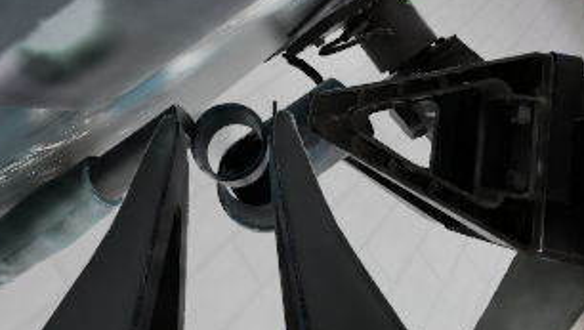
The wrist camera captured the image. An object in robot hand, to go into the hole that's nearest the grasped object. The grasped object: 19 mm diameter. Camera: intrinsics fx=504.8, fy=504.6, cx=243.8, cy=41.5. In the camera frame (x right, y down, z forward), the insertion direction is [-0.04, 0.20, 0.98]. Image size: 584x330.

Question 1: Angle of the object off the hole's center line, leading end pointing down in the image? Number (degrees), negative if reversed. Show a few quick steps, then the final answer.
Leading end at (235, 153)
20 mm back along its center line: (230, 143)
If it were straight, that would be at (238, 154)
The difference has a component of 11.3 px up in the image
At about 4.11 px/mm, that's 11.3 / 4.11 = 2.7 mm
Its rear end leans asin(2.7 / 20) = 8° that way, so its leading end points down in the image
Answer: 8

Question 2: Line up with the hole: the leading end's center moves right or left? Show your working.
Leading end at (235, 153), hole at (264, 182)
Gap along the axis ≈ 1.7 mm
Pushed straight in, it lands at (235, 152)
Its miss has a component of 28.9 px left
Scale that way ≈ 3.46 px/mm
Offset = 28.9 / 3.46 = 8.4 mm
Answer: right

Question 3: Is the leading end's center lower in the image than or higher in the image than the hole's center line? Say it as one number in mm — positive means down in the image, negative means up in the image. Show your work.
Leading end at (235, 153), hole at (264, 182)
Gap along the axis ≈ 1.7 mm
Pushed straight in, it lands at (235, 152)
Its miss has a component of 29.6 px up in the image
Scale that way ≈ 3.56 px/mm
Offset = 29.6 / 3.56 = 8.3 mm
Answer: -8.3

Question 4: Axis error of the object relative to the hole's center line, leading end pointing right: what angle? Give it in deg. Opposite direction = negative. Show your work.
Leading end at (235, 153)
20 mm back along its center line: (230, 143)
If it were straight, that would be at (238, 154)
The difference has a component of 8.2 px left
At about 4.02 px/mm, that's 8.2 / 4.02 = 2.0 mm
Its rear end leans asin(2.0 / 20) = 6° that way, so its leading end points right
Answer: 6

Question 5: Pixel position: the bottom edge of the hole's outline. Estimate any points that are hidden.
(265, 226)

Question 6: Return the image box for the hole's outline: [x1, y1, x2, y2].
[222, 139, 306, 226]

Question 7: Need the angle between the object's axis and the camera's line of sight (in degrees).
8 degrees

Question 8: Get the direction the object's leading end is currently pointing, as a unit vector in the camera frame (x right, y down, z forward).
[0.06, 0.33, 0.94]
